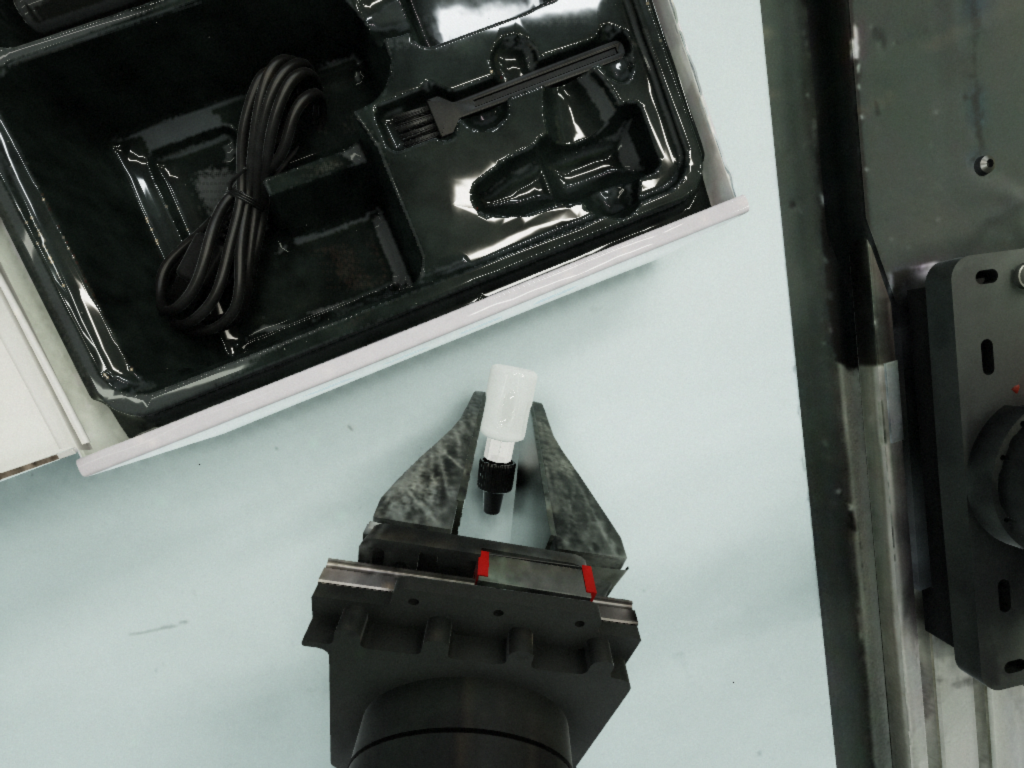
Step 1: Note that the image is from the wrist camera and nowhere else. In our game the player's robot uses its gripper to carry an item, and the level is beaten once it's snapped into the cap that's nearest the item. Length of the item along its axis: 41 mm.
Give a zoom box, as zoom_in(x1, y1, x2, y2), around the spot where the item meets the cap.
zoom_in(410, 350, 560, 500)
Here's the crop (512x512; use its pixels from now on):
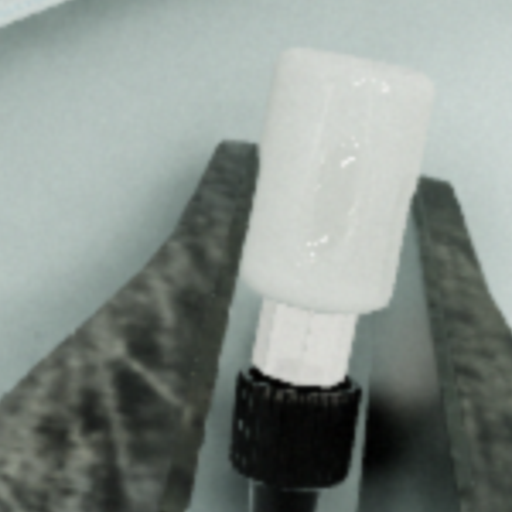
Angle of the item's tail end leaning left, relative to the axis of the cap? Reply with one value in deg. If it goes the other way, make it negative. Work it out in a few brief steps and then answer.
Leading end at (298, 370)
30 mm back along its center line: (342, 144)
If it were straight, that would be at (328, 141)
The difference has a component of 14.4 px right
At about 7.8 px/mm, that's 14.4 / 7.8 = 1.8 mm
Its tail end leans asin(1.8 / 30) = 3° that way, so its leading end points left
Answer: -3
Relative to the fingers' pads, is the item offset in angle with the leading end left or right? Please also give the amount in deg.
0°
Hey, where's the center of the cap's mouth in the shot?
(300, 378)
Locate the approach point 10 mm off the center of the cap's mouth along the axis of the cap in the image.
(310, 302)
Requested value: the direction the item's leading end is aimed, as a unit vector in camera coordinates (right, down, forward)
[-0.19, 0.98, 0.10]
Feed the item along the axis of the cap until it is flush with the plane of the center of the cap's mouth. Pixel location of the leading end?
(297, 377)
